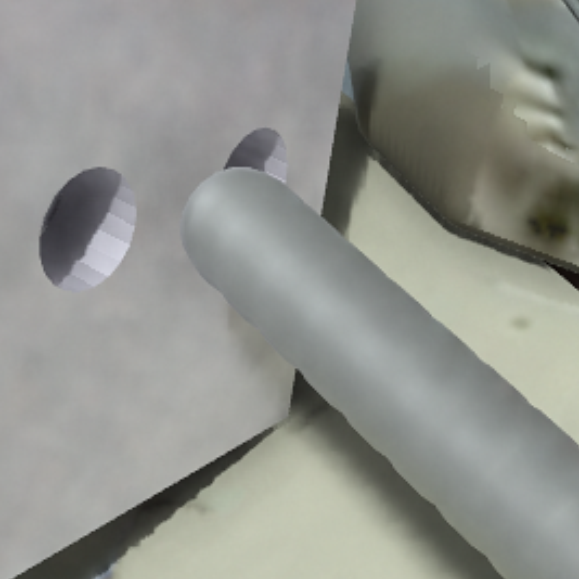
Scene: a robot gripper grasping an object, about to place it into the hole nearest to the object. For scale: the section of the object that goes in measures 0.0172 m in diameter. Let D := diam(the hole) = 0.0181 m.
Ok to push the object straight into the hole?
Not yet. Swing the object's tail end 13 degrees toward the top of the picture and 18 degrees to the far side, pivoting on its leading end. Move the object 10.7 mm toward the bottom of the picture and 3.8 mm to the near side. Then slide it straight in.
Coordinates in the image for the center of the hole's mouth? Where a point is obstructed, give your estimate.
(89, 230)
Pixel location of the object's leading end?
(227, 215)
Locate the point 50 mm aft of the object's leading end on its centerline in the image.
(443, 418)
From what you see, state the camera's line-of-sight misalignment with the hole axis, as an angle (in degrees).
53 degrees
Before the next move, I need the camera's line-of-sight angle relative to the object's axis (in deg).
41 degrees
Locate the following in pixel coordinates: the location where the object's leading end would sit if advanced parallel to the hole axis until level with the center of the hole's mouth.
(136, 169)
